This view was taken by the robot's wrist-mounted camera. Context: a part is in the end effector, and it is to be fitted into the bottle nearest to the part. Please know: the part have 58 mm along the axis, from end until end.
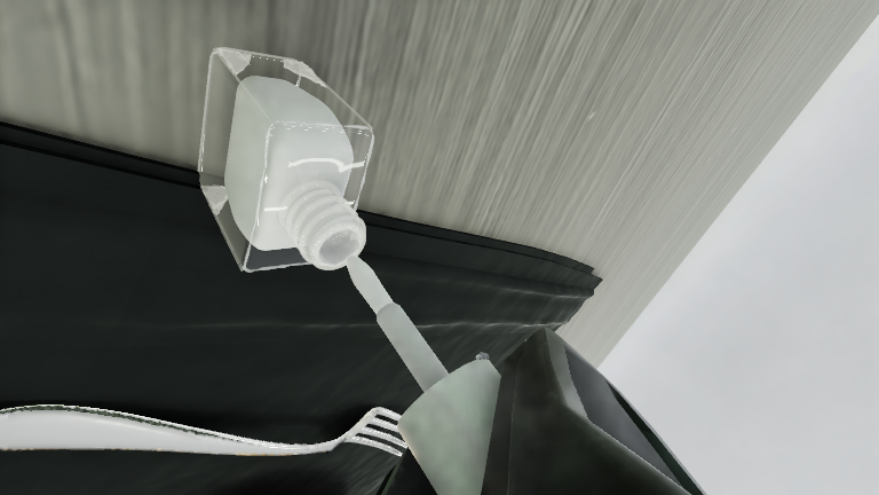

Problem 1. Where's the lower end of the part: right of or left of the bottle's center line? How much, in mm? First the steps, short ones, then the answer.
Leading end at (350, 258), bottle at (340, 248)
Gap along the axis ≈ 2.9 mm
Pushed straight in, it lands at (342, 247)
Its miss has a component of 2.1 px right
Scale that way ≈ 5.99 px/mm
Offset = 2.1 / 5.99 = 0.4 mm
=> 0.4 mm right
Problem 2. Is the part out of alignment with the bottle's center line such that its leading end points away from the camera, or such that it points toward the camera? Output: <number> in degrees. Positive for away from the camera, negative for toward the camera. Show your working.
If it were straight, the part would be seen about 52° from end-on
It's seen about 58° from end-on
Its tail end leans 58 - 52 = 6° away from the camera, so its leading end points toward the camera
=> -6
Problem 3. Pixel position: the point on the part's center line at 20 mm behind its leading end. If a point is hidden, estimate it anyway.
(416, 354)
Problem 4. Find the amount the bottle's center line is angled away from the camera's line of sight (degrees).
50
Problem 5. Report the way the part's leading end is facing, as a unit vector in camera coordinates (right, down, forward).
[-0.57, -0.69, 0.44]
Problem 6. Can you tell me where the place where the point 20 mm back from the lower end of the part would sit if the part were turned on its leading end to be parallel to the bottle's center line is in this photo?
(415, 347)
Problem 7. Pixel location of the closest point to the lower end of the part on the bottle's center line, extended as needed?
(348, 259)
